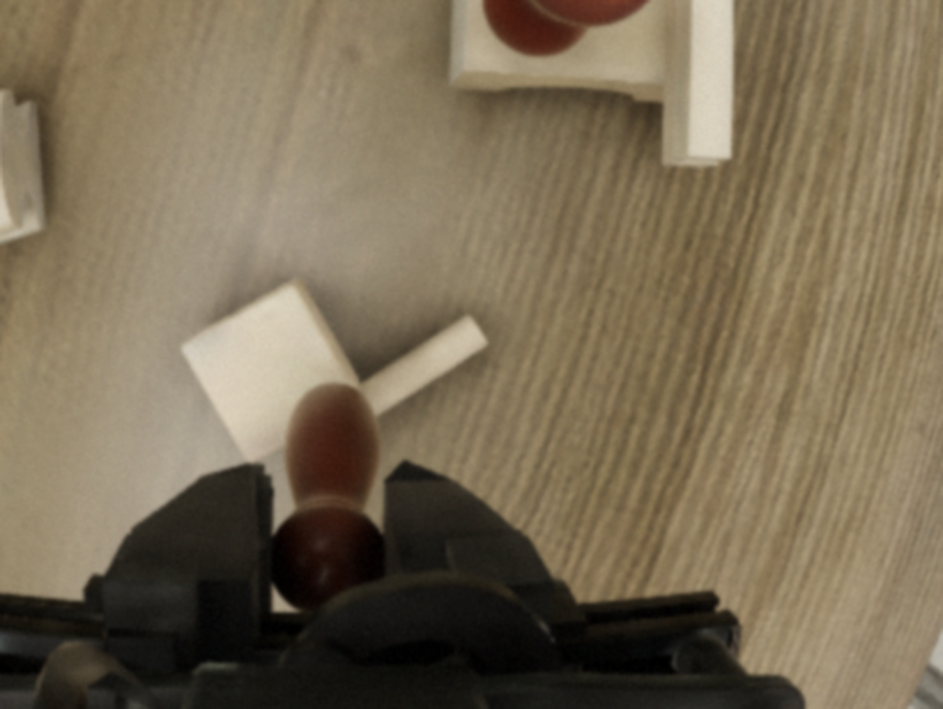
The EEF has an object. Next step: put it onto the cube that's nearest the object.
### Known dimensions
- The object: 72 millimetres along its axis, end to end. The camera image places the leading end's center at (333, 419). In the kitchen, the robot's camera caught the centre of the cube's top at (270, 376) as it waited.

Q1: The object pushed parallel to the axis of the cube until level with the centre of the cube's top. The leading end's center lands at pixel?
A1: (333, 416)

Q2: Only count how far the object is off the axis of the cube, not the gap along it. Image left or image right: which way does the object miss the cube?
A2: Image right

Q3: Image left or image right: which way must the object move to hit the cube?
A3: Image left

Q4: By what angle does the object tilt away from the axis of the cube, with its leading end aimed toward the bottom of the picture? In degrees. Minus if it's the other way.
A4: -7.5

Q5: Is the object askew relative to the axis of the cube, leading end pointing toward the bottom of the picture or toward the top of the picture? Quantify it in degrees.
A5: Up, 7.5°

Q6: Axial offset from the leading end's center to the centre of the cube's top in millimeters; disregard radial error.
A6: Unclear when looking along the axis: probably 0 to 13 mm. A look from the side would help.

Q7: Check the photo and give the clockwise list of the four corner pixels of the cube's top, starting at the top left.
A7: (178, 348), (293, 284), (363, 403), (248, 466)

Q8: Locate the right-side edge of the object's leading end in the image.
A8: (374, 419)

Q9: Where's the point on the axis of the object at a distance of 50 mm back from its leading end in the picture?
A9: (329, 522)

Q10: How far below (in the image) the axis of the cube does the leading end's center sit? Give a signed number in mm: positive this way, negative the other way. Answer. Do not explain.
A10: 8.7

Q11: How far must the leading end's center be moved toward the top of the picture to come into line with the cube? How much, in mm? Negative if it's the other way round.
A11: 8.7
